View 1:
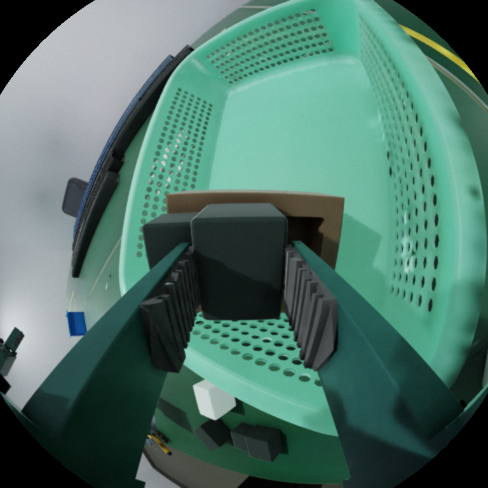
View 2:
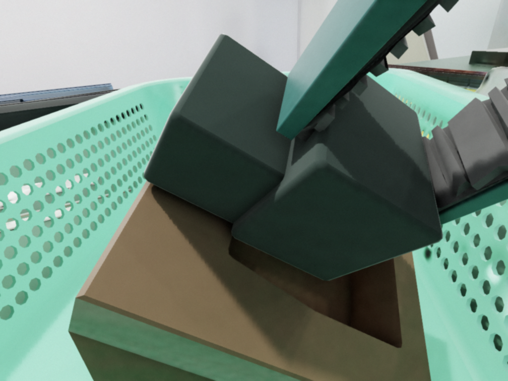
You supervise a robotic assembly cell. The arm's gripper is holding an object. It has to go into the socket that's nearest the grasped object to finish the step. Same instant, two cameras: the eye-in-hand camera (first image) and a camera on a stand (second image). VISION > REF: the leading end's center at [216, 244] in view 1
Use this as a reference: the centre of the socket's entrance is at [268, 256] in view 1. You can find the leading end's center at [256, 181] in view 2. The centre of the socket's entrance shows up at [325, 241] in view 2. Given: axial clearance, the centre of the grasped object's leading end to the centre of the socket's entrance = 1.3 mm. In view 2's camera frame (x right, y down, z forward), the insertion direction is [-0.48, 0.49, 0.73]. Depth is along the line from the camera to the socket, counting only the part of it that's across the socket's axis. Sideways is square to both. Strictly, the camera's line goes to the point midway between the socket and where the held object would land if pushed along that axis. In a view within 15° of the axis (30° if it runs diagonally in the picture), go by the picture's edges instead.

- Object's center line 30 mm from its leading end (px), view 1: [208, 268]
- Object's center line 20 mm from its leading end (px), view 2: [293, 145]
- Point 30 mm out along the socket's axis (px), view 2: [400, 199]
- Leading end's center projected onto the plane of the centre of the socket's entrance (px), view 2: [254, 183]
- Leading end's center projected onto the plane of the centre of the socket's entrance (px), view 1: [216, 243]
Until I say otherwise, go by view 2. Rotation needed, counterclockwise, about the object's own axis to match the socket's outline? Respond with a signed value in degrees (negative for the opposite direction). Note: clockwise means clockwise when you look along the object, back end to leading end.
-1
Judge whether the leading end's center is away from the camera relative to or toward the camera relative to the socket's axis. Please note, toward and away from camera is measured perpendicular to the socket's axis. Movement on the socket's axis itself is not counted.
Toward
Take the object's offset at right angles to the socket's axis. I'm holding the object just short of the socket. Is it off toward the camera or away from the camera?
It's off toward the camera.
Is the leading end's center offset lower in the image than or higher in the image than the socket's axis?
Higher
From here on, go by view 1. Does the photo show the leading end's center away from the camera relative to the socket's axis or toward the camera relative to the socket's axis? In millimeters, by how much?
Toward, 7.0 mm
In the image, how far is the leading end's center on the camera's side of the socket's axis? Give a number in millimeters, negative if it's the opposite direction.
+7.0
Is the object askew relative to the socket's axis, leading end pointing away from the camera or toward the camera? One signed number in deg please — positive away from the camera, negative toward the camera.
-2
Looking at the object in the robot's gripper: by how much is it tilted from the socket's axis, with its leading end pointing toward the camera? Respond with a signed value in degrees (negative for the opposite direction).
+2
